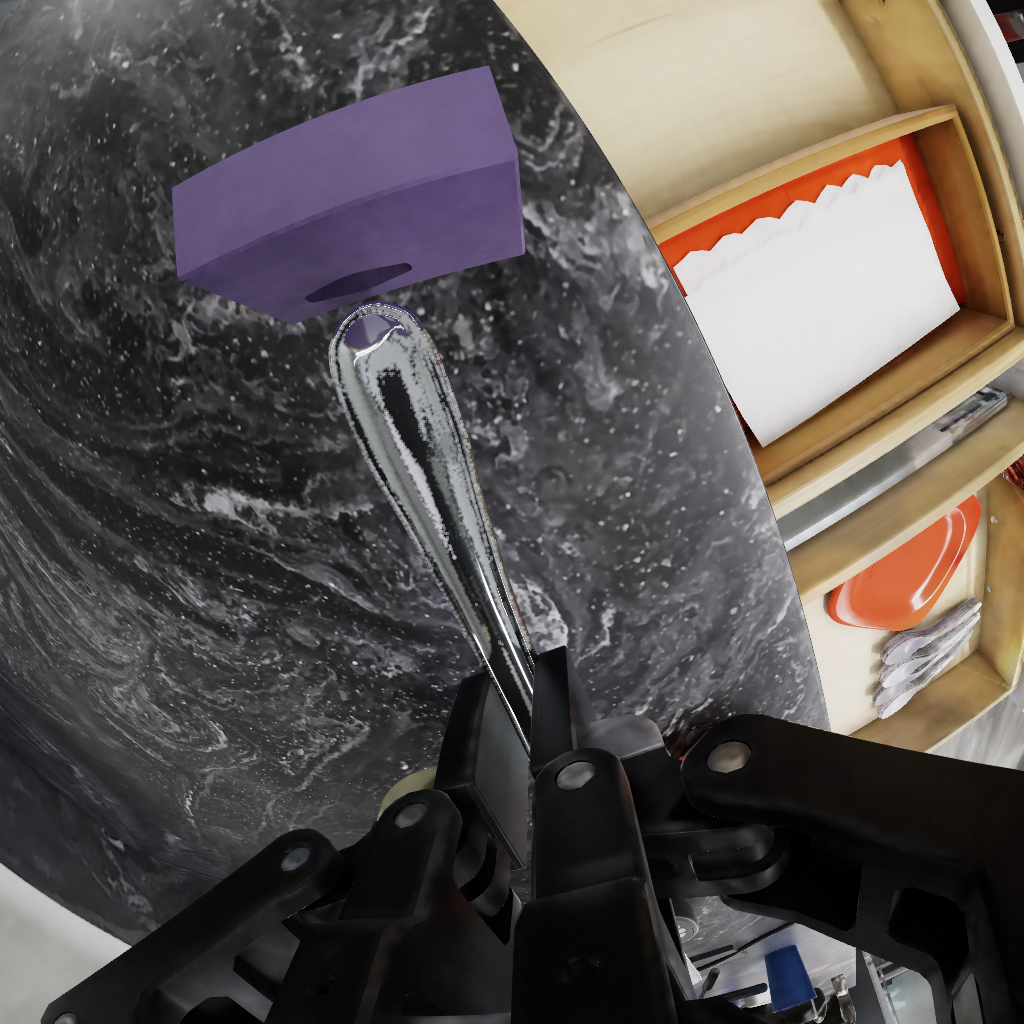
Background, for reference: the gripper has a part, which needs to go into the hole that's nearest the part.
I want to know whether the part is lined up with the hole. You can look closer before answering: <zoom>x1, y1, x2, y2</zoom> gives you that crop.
<zoom>80, 190, 700, 810</zoom>
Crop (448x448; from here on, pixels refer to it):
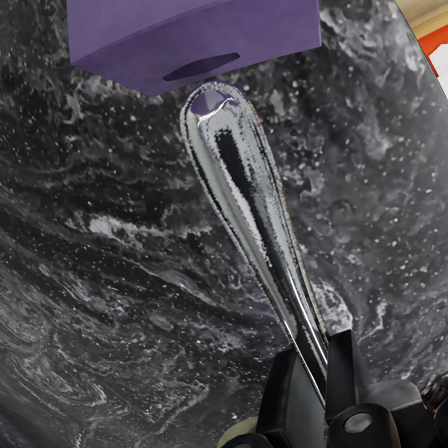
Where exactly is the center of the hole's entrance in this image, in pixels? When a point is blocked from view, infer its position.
[200, 67]
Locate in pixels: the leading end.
[202, 84]
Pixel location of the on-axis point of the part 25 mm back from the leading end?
[238, 172]
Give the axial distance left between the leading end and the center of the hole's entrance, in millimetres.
7 mm
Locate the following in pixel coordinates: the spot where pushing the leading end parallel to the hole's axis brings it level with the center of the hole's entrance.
[197, 60]
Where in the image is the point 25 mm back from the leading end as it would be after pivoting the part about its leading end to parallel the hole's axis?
[223, 177]
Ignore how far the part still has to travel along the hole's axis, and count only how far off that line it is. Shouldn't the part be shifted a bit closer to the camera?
No
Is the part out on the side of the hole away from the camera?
No
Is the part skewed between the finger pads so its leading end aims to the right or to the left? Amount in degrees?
0°
